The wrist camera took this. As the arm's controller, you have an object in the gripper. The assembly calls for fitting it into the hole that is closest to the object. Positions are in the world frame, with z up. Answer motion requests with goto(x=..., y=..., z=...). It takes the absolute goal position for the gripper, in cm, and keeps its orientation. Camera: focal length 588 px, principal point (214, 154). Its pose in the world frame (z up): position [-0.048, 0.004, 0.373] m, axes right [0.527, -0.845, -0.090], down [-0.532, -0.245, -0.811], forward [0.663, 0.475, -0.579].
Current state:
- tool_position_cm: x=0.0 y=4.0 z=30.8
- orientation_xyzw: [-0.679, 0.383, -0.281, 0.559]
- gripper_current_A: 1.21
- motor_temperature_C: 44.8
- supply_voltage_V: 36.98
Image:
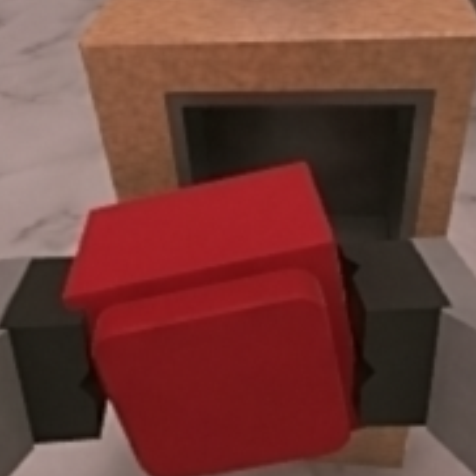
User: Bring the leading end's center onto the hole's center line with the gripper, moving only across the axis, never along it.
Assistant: goto(x=0.5, y=3.0, z=31.3)
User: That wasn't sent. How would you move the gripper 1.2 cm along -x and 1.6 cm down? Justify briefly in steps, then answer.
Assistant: Now at x=0.0 y=4.0 z=30.8
Move by x=-1.2 y=0.0 z=-1.6
x: 0.0 - 1.2 = -1.2
y: 4.0 + 0.0 = 4.0
z: 30.8 - 1.6 = 29.2
=> goto(x=-1.2, y=4.0, z=29.2)
